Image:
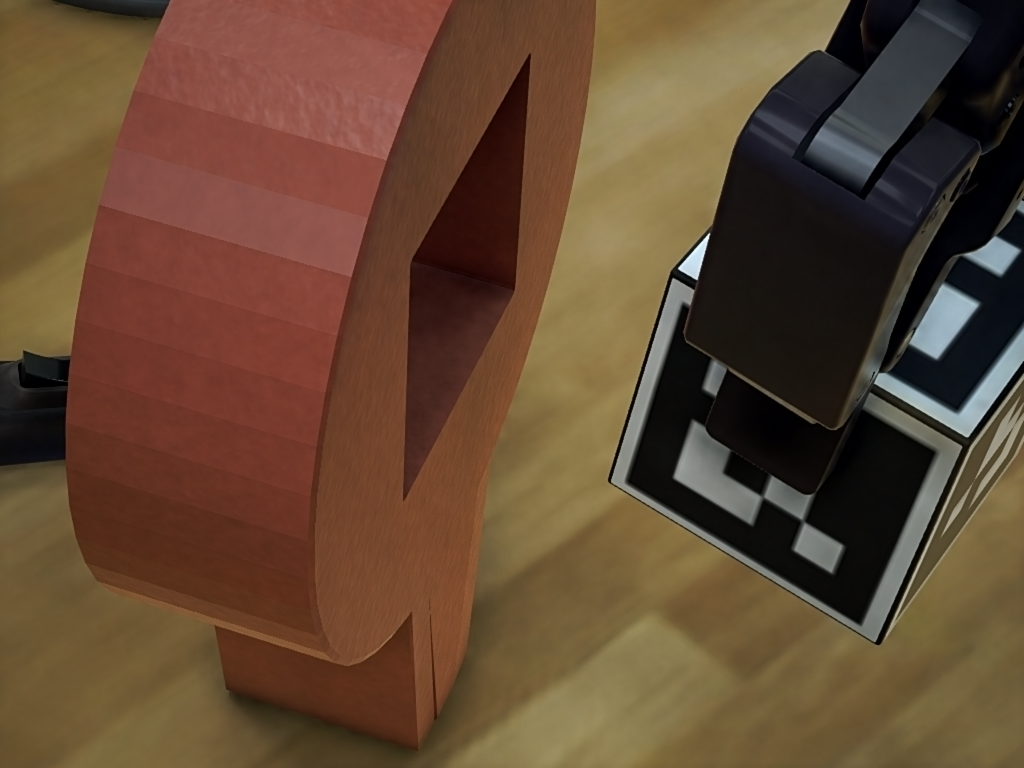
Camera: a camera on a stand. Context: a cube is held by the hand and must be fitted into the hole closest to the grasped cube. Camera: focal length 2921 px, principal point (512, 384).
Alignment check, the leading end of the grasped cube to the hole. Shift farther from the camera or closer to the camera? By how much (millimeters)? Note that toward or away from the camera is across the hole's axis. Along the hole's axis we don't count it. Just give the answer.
closer, 8.7 mm

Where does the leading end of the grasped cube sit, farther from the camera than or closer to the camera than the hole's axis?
farther

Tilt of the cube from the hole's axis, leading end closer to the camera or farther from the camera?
farther

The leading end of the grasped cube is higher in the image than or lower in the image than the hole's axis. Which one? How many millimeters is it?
higher, 10.3 mm

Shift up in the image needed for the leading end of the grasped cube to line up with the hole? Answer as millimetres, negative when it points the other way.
-10.3

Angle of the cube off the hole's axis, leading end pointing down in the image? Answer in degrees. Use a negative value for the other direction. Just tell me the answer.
-14

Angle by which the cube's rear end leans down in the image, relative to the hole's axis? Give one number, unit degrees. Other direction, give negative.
14

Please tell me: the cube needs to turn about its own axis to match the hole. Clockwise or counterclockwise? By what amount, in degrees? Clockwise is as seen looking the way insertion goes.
clockwise, 1°

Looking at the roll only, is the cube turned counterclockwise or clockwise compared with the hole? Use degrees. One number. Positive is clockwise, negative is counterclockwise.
-1

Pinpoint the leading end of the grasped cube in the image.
(716, 287)

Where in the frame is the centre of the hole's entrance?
(466, 277)

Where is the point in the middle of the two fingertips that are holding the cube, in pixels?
(848, 359)

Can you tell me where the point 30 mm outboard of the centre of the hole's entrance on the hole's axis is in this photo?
(628, 323)

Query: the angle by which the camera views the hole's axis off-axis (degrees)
77°

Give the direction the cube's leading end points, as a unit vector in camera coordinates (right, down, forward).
[-0.83, -0.50, 0.25]

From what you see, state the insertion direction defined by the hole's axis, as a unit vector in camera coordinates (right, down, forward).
[-0.94, -0.27, 0.21]

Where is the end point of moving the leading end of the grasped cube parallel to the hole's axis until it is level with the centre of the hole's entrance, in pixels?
(493, 224)

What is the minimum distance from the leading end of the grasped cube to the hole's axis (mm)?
13.5 mm
